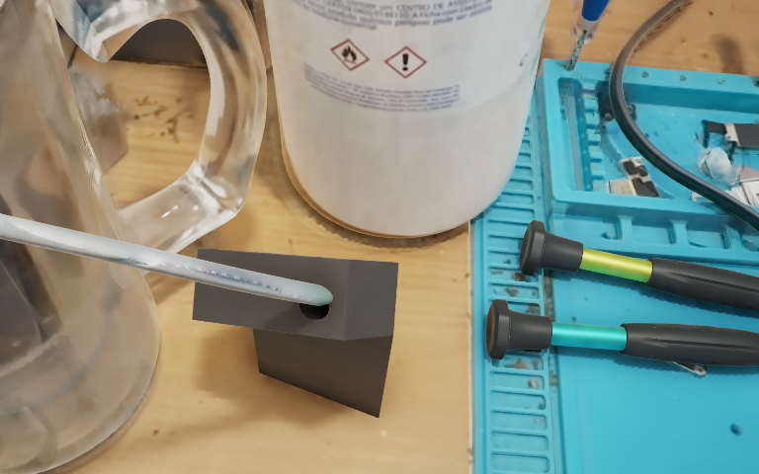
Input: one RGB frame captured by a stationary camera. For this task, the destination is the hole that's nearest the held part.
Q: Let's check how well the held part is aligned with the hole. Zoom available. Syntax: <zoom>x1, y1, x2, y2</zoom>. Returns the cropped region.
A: <zoom>220, 170, 420, 370</zoom>
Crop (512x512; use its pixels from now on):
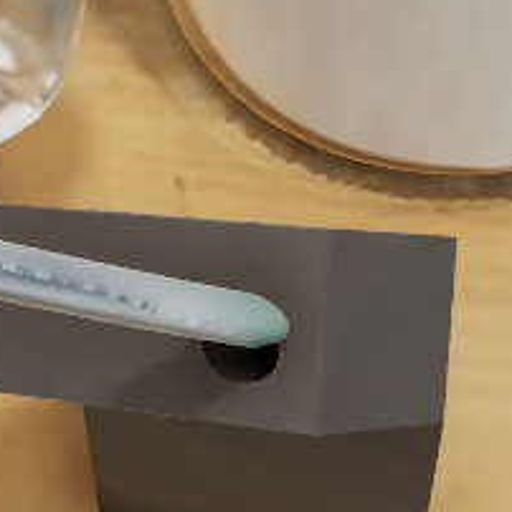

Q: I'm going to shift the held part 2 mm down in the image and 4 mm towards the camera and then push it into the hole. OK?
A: No. That move goes the wrong way. Swing the held part's rear end 8° down in the image and 5° towards the camera, pivoting on its leading end. Shift the held part 2 mm down in the image and 4 mm away from the camera. Then guide it straight in.

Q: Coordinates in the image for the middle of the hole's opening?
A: (239, 347)

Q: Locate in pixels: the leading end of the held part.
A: (269, 324)

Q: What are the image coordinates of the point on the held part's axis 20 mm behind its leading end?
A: (110, 292)

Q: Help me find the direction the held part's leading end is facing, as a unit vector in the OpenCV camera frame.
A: [0.55, 0.19, 0.81]

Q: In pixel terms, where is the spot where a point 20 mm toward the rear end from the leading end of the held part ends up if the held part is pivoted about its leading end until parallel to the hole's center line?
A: (125, 326)

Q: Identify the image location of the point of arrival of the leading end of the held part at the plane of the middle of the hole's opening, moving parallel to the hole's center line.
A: (279, 324)
